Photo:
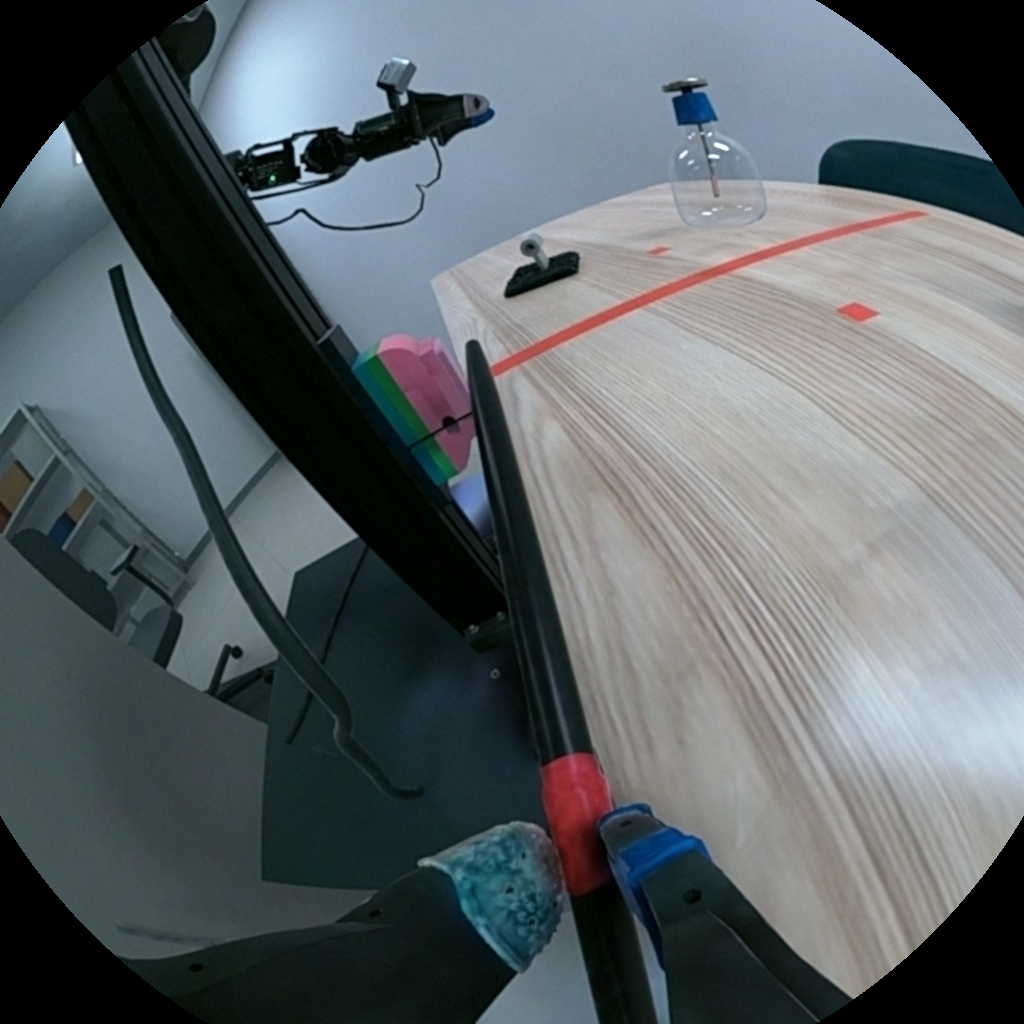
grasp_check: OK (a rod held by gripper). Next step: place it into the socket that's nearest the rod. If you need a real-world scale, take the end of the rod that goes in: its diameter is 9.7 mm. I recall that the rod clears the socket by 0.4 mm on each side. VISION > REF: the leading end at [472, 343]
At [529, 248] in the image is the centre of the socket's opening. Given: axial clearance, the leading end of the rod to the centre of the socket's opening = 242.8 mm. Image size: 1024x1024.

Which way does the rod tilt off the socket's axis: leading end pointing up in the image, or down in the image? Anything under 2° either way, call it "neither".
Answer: neither

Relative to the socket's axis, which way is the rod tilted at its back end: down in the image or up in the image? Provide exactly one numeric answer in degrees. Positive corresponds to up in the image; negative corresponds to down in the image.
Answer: -1

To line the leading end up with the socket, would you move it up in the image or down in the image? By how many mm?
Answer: Down, 6.3 mm

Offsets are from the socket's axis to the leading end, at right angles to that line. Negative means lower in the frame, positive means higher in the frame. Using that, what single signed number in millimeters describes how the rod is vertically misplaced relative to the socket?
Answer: +6.3 mm

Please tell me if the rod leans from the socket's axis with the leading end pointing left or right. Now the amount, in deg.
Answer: Left, 20°
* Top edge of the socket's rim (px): [529, 243]
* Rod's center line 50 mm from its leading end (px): [485, 402]
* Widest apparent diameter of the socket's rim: 11 px
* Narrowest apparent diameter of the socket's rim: 10 px
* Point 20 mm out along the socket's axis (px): [526, 252]
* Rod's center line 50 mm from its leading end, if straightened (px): [440, 401]
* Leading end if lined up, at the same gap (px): [464, 354]
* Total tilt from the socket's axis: 20°
